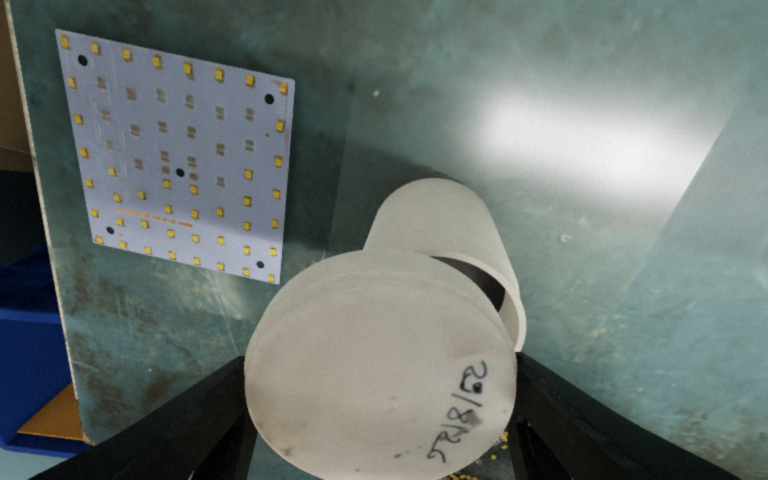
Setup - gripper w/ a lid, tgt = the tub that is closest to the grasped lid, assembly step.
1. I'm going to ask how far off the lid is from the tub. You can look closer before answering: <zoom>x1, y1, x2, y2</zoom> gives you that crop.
<zoom>130, 60, 550, 480</zoom>
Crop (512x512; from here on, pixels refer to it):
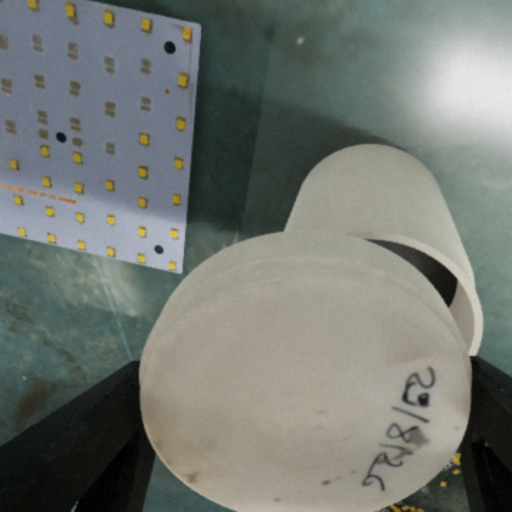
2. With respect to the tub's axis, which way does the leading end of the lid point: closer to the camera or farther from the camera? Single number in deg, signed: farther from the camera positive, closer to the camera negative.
0.6
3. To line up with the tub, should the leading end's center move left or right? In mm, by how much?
right, 13 mm
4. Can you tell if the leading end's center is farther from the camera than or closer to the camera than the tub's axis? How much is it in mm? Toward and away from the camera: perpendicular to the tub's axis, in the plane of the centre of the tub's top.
closer, 3 mm
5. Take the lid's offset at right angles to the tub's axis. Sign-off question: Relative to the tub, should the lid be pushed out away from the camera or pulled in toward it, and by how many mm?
Out away from the camera, 3 mm
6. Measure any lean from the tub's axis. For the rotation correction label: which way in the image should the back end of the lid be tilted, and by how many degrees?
Left, 6.6°
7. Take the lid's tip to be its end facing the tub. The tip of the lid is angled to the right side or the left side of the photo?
It is angled to the left side.
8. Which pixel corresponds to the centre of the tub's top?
(368, 329)
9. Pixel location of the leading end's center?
(306, 360)
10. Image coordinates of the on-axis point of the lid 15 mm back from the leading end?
(305, 418)
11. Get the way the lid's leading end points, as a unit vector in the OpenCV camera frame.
[0.00, -0.42, 0.91]
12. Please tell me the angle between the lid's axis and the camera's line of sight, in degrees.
42.2°
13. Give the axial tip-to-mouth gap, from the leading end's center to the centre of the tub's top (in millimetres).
16 mm
